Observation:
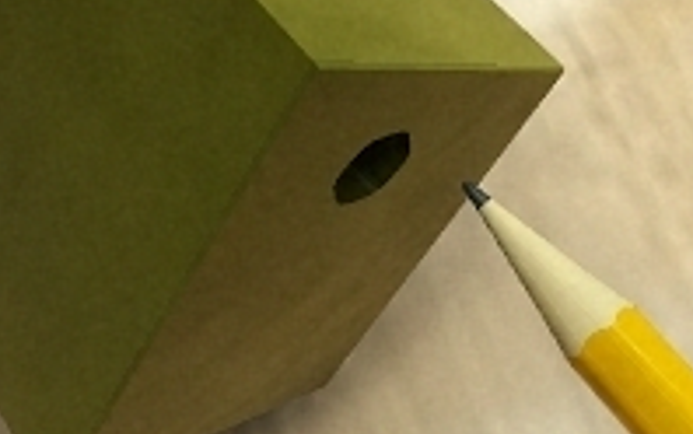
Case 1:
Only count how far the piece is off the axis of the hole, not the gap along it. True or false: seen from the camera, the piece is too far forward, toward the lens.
False

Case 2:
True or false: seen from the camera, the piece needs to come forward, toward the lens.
True

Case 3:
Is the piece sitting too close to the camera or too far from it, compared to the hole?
Too far

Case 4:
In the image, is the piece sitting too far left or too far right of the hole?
Right

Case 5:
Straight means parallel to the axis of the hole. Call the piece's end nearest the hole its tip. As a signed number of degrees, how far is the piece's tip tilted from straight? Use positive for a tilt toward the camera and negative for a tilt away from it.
+4°

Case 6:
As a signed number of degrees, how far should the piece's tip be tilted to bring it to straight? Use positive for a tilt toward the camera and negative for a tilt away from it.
-4°

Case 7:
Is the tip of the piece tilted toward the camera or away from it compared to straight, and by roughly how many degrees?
Toward the camera, 4°
